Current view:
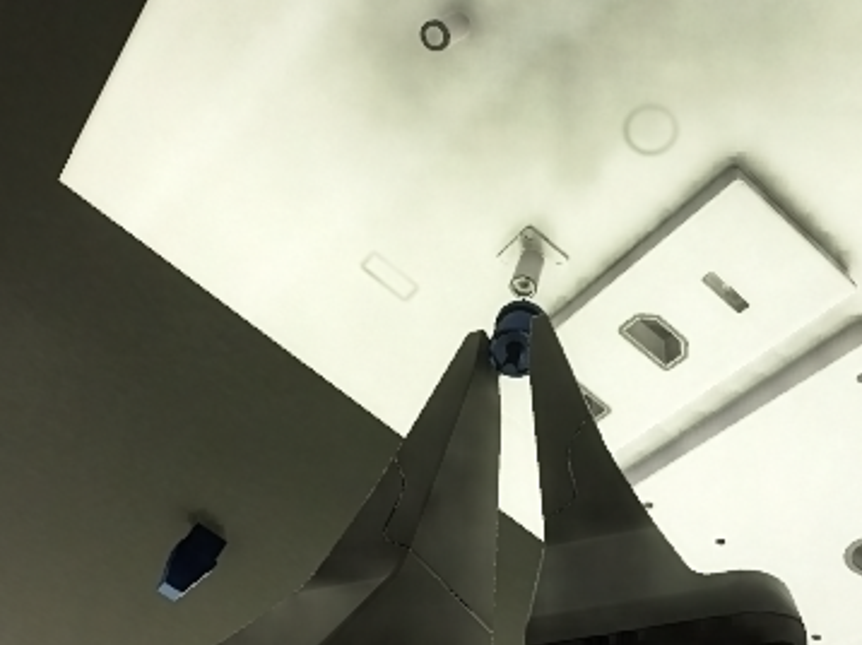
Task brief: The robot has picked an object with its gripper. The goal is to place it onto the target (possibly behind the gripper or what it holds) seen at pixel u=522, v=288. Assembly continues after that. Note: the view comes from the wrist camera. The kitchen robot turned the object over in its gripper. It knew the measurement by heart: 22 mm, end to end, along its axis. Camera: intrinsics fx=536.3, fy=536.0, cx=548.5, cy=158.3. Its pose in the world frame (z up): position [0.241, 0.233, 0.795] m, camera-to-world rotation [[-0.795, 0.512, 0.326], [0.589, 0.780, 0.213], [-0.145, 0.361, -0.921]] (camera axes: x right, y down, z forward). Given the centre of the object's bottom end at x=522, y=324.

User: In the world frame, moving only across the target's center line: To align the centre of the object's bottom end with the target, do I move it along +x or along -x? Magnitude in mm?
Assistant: 3.2 mm +x
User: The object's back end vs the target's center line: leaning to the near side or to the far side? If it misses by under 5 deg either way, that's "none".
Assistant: near side
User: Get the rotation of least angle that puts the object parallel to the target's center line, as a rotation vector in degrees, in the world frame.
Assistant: [-7, 9, 0]
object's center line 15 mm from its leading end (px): x=514, y=354
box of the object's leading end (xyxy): [496, 298, 549, 349]
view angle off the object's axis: 28 deg
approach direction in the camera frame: [0.15, -0.36, 0.92]
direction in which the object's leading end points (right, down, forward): [0.09, -0.17, 0.98]
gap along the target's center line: 17.1 mm
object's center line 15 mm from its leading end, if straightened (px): x=510, y=364
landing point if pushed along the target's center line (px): x=533, y=286
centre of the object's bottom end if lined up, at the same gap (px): x=510, y=325
